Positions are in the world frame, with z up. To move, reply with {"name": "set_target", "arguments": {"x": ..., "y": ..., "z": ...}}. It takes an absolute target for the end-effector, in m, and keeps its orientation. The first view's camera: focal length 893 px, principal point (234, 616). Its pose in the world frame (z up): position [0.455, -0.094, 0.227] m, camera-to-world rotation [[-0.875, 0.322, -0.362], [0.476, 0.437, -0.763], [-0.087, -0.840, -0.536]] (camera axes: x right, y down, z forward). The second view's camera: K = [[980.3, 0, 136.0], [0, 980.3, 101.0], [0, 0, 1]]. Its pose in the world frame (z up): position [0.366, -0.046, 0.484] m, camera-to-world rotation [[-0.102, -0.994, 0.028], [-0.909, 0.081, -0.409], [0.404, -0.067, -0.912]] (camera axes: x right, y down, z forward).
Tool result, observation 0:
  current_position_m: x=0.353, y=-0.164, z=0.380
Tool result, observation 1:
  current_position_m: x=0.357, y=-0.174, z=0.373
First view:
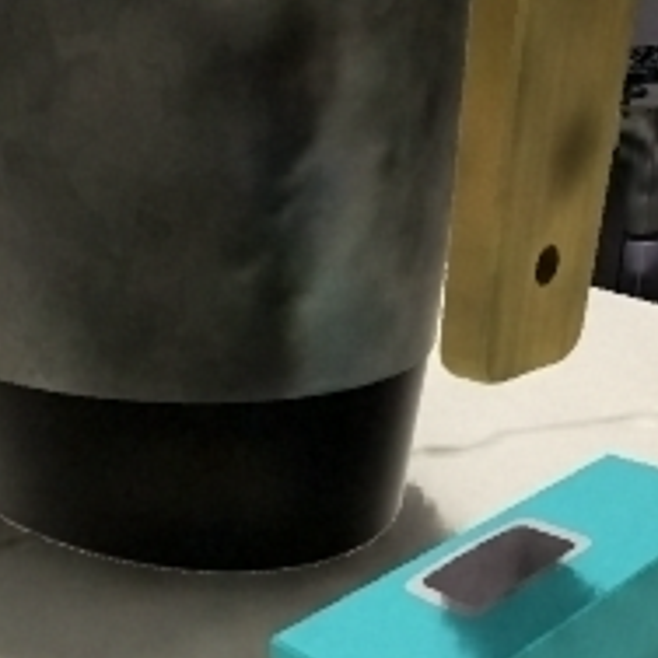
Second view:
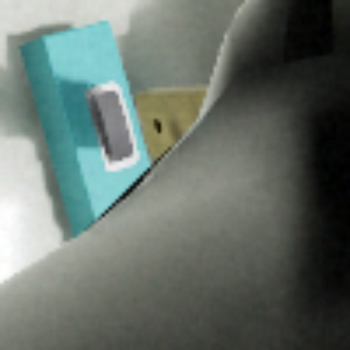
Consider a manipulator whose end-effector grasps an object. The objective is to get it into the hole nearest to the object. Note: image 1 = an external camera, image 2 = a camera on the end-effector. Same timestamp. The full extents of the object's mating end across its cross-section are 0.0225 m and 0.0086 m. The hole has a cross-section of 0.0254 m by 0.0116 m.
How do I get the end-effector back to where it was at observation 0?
{"name": "set_target", "arguments": {"x": 0.353, "y": -0.164, "z": 0.380}}
